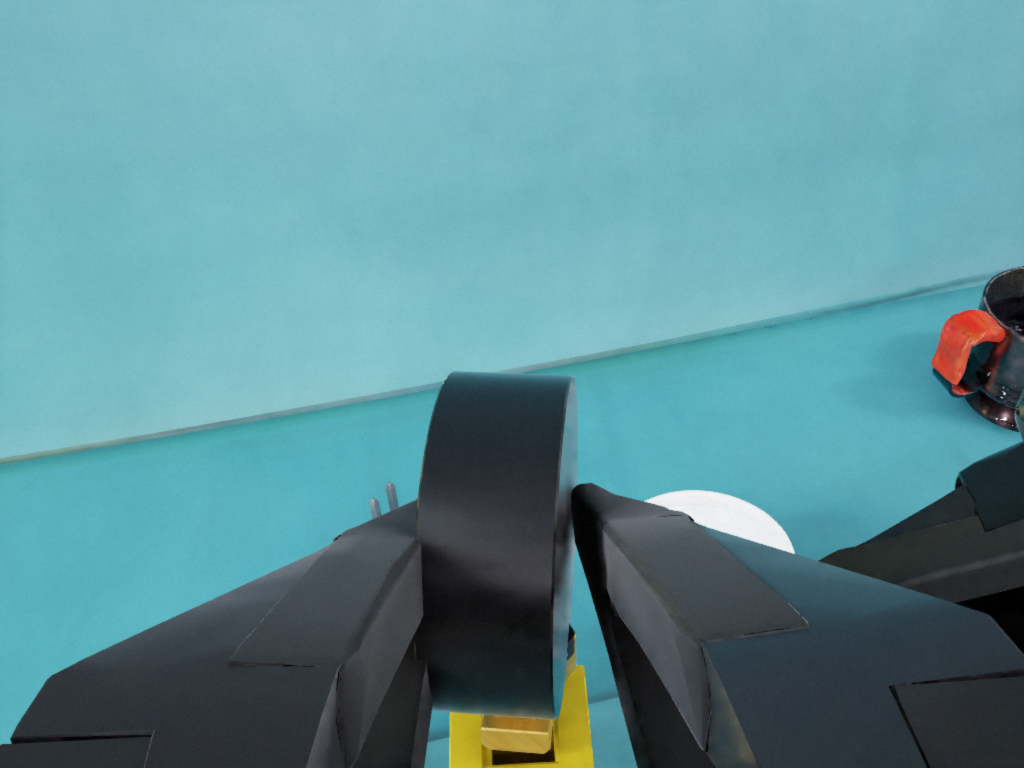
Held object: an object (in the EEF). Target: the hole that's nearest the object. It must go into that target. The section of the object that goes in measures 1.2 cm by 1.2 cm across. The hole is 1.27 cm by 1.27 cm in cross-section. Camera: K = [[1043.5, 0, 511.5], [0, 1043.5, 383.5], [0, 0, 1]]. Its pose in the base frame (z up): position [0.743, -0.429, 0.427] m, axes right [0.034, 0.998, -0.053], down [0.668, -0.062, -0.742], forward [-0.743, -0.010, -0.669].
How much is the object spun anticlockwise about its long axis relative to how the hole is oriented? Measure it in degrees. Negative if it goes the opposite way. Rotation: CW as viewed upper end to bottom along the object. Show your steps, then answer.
Across its bottom, its midline runs from [490, 724] to [550, 729]
Matched to the hole, that would run from [489, 728] to [550, 725]
So it's rolled about 8° clockwise
So: -8
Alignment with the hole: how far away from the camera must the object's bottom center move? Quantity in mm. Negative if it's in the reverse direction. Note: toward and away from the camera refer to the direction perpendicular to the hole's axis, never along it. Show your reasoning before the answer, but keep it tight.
Bottom at [520, 726], hole at [519, 729]
Gap along the axis ≈ 4.2 mm
Pushed straight in, it lands at [521, 738]
Its miss has a component of 9.5 px nearer to the camera
Scale that way ≈ 4.99 px/mm
Offset = 9.5 / 4.99 = 1.9 mm
So: +1.9
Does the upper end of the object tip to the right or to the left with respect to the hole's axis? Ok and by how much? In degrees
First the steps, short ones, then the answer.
Bottom at [520, 726]
50 mm back along its center line: [506, 543]
If it were straight, that would be at [504, 551]
The difference has a component of 3.3 px to the right
At about 6.71 px/mm, that's 3.3 / 6.71 = 0.5 mm
Its upper end leans asin(0.5 / 50) = 1° that way, so its bottom points to the left
So: right, 1°
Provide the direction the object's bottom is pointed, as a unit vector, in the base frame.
[0.03, -0.01, -1.00]
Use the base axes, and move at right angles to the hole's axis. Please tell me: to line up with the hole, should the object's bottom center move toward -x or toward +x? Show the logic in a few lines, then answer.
Move to the right ≈ -0.1 mm, along [-0.04, 1.00, 0.00]
Move further from the camera ≈ 1.9 mm, along [-1.00, -0.04, 0.00]
x: -0.1 × -0.04 + 1.9 × -1.0 = -1.9 mm
So: -x
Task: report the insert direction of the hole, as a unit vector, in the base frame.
[0.00, 0.00, -1.00]
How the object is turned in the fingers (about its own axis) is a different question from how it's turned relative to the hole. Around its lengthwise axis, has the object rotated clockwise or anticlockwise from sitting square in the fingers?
clockwise
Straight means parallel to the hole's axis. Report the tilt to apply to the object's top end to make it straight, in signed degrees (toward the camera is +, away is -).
+2°
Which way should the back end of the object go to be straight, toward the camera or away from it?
Toward the camera, by 2°.
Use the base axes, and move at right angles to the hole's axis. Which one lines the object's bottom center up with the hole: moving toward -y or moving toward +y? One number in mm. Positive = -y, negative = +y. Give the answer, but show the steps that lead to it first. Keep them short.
Move to the right ≈ -0.1 mm, along [-0.04, 1.00, 0.00]
Move further from the camera ≈ 1.9 mm, along [-1.00, -0.04, 0.00]
y: -0.1 × 1.0 + 1.9 × -0.04 = -0.2 mm
So: +0.2
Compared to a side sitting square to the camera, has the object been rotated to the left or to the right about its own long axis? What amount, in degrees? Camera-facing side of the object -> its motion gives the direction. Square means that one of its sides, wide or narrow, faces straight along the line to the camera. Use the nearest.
left, 10°
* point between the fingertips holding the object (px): [513, 495]
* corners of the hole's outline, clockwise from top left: [483, 699], [552, 695], [557, 760], [484, 764]
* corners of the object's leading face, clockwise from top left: [493, 698], [553, 702], [548, 757], [486, 752]
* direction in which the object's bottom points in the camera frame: [0.05, 0.76, 0.65]
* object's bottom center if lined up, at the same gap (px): [518, 717]
